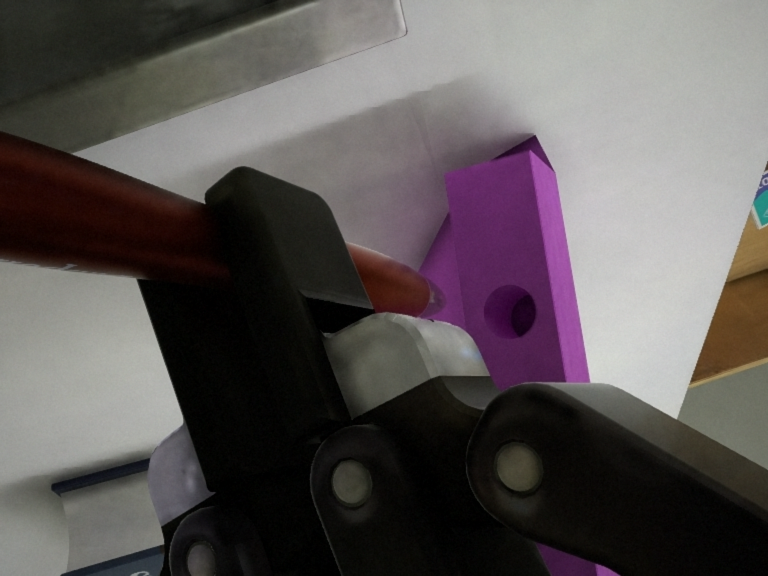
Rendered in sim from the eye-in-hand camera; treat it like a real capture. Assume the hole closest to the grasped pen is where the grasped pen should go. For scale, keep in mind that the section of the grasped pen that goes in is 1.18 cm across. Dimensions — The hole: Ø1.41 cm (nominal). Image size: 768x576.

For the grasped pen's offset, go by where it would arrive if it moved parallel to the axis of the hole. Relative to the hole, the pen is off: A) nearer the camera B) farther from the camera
B
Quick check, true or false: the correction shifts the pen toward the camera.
True
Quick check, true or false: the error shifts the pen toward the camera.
False
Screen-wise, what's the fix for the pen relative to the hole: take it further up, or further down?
Take it further up on the screen.
